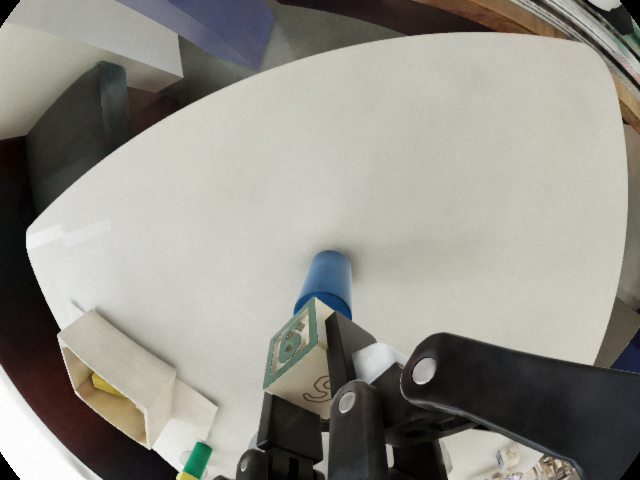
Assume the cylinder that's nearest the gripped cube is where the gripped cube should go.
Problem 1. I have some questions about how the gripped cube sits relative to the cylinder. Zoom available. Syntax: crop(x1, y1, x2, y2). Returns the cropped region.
crop(190, 270, 370, 450)
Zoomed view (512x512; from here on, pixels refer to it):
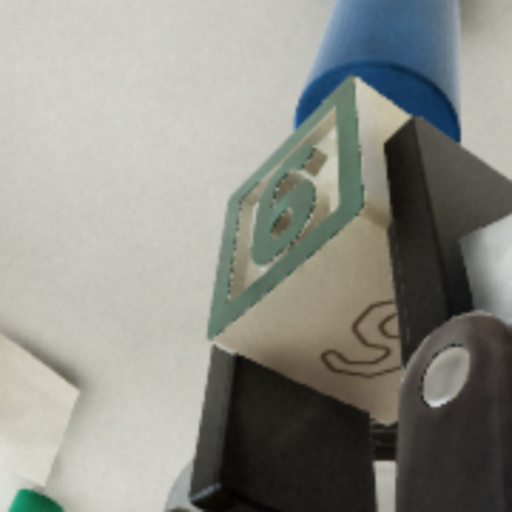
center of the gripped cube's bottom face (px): (363, 189)
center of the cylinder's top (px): (375, 138)
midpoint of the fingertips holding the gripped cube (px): (370, 245)
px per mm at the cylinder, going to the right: 5.9
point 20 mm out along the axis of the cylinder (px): (363, 213)
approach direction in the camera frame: [0.09, -0.29, 0.95]
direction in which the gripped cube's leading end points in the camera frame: [-0.06, -0.29, 0.95]
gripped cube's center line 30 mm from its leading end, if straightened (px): (339, 335)
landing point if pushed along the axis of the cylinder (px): (372, 138)
